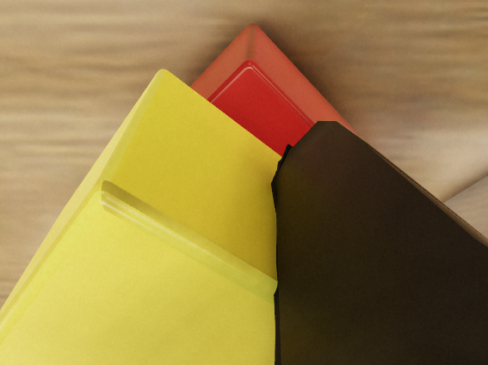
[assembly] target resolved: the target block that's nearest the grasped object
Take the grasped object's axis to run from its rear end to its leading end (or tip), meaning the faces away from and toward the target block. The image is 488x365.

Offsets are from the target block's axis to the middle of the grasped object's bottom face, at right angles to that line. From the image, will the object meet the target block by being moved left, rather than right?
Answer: No
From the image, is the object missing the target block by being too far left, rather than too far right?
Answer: Yes
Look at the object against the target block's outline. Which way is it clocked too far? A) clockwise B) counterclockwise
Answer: B
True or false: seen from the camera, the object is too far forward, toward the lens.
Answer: True
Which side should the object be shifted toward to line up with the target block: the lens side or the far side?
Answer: the far side
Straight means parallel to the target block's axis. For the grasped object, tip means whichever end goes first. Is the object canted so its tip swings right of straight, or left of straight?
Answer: Left
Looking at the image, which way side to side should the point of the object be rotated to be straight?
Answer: Right
